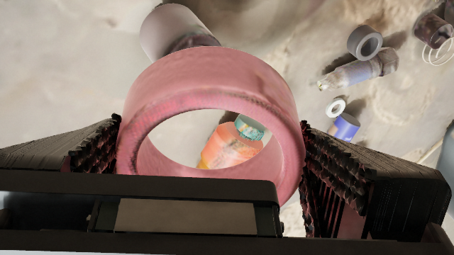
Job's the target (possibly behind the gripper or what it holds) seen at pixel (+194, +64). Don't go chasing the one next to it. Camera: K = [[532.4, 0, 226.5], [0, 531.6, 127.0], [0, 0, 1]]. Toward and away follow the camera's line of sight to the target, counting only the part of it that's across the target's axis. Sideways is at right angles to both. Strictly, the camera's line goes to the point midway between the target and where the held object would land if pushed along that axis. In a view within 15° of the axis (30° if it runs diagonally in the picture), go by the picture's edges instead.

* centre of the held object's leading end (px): (210, 120)
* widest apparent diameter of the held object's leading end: 173 px
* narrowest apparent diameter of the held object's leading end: 136 px
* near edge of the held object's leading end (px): (167, 53)
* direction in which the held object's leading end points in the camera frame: [-0.03, -0.63, 0.78]
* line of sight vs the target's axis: 40 deg
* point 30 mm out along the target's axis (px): (226, 104)
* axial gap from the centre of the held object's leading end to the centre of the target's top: 18.8 mm
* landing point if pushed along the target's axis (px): (191, 94)
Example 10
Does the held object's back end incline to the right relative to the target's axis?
no
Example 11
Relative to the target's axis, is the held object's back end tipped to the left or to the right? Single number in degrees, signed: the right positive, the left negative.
-21
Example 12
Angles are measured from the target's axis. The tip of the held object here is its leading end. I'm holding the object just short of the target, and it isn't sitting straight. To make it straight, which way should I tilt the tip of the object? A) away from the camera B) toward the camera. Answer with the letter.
B
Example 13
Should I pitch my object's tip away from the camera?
No.
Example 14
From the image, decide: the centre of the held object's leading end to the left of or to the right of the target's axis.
left
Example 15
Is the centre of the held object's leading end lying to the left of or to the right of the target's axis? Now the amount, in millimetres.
8.7 mm left
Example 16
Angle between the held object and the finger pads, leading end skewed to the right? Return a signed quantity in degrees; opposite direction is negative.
0
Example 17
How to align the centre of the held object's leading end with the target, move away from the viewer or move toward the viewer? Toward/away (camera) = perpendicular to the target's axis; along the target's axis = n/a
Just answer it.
toward
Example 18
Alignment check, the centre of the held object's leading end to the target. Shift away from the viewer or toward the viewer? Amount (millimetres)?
12.8 mm toward
